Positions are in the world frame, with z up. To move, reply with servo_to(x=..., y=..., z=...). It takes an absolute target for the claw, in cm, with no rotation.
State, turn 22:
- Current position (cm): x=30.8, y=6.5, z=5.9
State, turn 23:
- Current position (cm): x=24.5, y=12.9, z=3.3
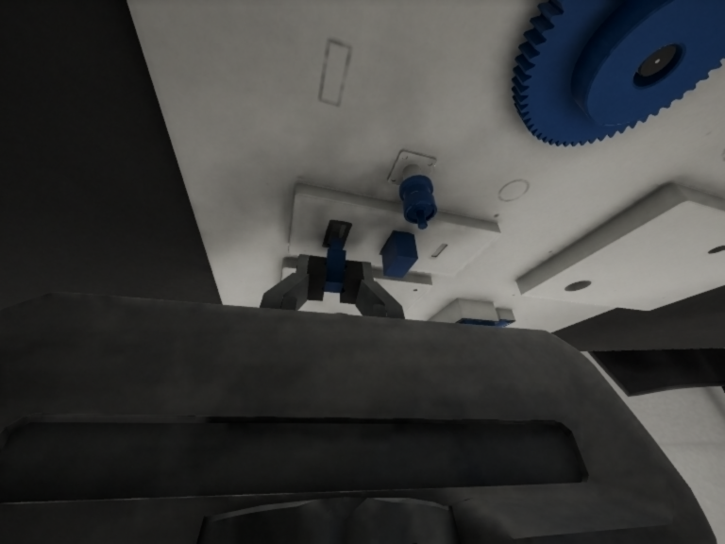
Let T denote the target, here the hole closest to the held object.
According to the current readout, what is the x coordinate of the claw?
24.5
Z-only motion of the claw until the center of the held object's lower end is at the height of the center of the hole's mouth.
servo_to(x=24.5, y=12.9, z=2.9)
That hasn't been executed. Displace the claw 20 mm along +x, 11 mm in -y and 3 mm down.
servo_to(x=26.5, y=11.8, z=3.0)
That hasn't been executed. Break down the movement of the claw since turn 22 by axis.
x=-6.3, y=6.4, z=-2.6
